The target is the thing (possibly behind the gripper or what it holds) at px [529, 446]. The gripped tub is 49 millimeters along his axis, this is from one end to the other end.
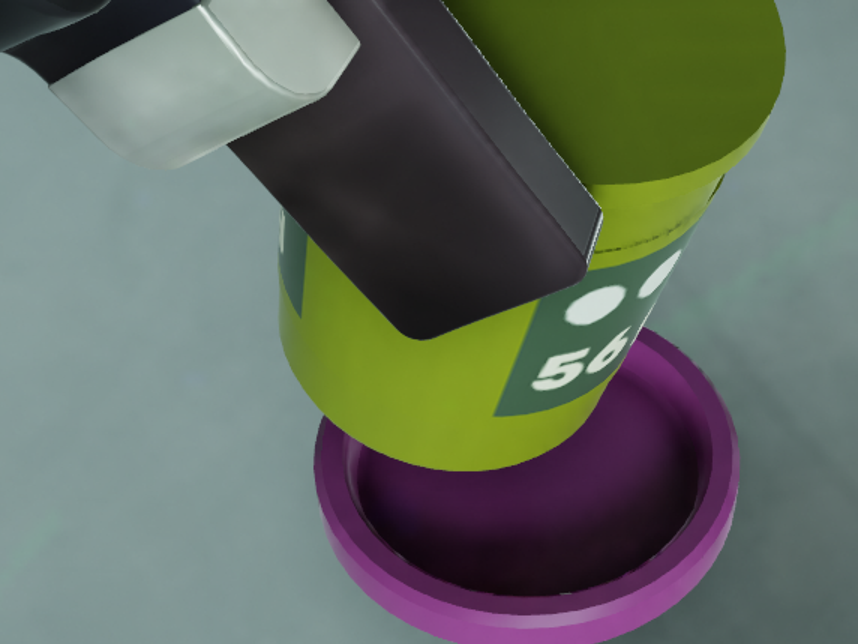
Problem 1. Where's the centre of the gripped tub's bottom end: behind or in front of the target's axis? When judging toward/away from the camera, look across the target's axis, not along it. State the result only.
Behind
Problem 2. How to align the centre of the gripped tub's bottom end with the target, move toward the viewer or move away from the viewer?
Toward
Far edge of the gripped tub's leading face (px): (443, 218)
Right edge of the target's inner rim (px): (707, 439)
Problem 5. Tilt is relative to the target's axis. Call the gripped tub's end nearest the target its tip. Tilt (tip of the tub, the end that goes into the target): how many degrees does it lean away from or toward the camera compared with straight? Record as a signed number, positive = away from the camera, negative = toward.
4°
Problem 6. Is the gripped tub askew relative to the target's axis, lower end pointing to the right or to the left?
Left
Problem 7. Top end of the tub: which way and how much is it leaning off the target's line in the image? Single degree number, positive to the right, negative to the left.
13°
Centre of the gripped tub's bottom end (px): (444, 341)
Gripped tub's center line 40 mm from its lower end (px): (517, 80)
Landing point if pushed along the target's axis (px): (450, 412)
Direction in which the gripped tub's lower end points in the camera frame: [-0.30, 0.51, 0.81]
